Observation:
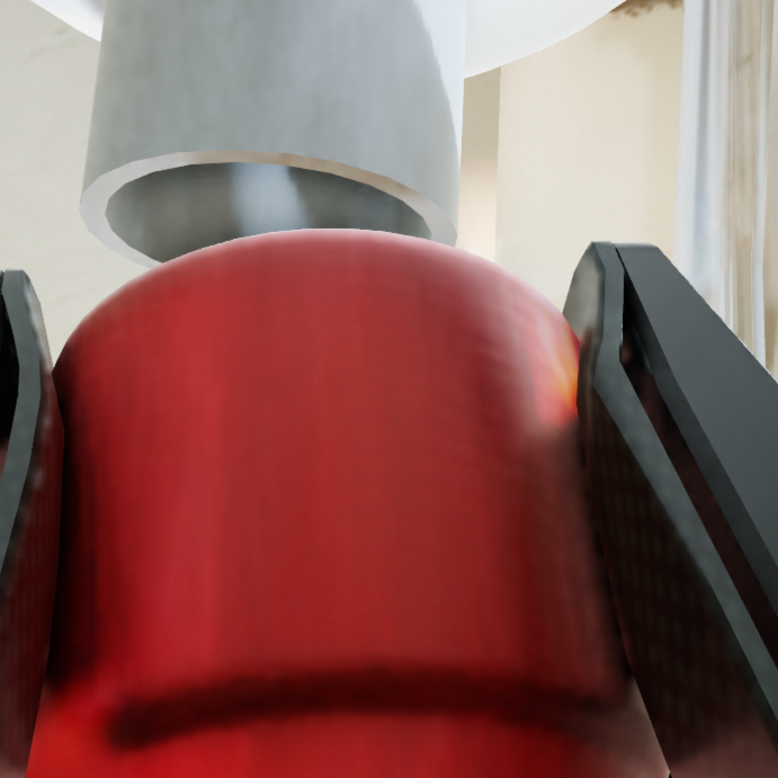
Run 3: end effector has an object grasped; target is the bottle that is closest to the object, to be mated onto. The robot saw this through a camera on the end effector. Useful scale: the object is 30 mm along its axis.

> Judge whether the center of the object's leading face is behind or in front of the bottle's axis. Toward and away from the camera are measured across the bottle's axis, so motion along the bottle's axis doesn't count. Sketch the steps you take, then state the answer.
Leading end at [319, 391], bottle at [268, 233]
Gap along the axis ≈ 11.2 mm
Pushed straight on, it lands at [333, 196]
Its miss has a component of 42.2 px toward the viewer
Scale that way ≈ 6.67 px/mm
Offset = 42.2 / 6.67 = 6.3 mm
So: In front

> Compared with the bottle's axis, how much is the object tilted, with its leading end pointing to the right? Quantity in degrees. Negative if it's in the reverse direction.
-5

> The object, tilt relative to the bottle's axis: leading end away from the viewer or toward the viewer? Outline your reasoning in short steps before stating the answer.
If it were straight, the object would be seen about 75° from end-on
It's seen about 55° from end-on
Its back end leans 75 - 55 = 20° toward the viewer, so its leading end points away from the viewer
So: Away

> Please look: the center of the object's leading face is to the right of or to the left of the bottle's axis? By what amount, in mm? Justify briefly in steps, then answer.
Leading end at [319, 391], bottle at [268, 233]
Gap along the axis ≈ 11.2 mm
Pushed straight on, it lands at [333, 196]
Its miss has a component of 61.4 px to the right
Scale that way ≈ 17.38 px/mm
Offset = 61.4 / 17.38 = 3.5 mm
So: 3.5 mm right

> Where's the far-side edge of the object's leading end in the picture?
[312, 524]

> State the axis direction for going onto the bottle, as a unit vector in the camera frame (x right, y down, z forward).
[0.06, -0.95, 0.29]

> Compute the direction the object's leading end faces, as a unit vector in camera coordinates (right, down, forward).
[-0.05, -0.80, 0.60]

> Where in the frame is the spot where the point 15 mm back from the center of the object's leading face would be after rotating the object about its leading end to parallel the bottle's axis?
[298, 681]
